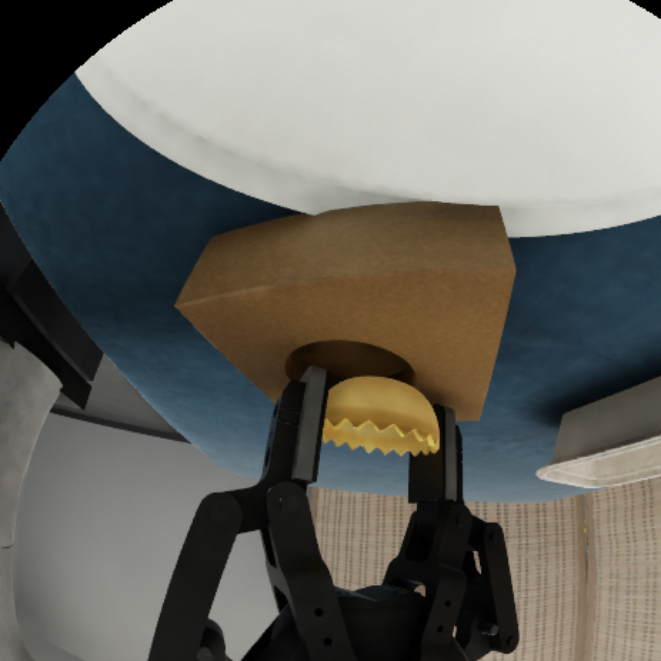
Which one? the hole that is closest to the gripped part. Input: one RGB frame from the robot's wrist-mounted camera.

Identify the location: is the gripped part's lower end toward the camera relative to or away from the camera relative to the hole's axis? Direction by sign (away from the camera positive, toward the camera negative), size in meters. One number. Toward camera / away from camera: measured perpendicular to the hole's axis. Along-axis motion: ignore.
0.0015

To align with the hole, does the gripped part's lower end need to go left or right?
Left

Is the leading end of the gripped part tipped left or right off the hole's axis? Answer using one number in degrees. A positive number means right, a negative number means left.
3

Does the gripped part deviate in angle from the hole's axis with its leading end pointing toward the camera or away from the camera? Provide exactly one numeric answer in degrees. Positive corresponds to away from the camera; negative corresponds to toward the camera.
-7
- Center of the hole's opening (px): [349, 377]
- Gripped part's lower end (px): [380, 388]
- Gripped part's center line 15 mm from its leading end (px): [375, 426]
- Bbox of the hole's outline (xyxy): [284, 339, 416, 404]
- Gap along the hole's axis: 0.0021 m
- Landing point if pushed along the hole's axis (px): [381, 383]
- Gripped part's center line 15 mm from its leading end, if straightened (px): [377, 425]
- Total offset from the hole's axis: 0.0120 m
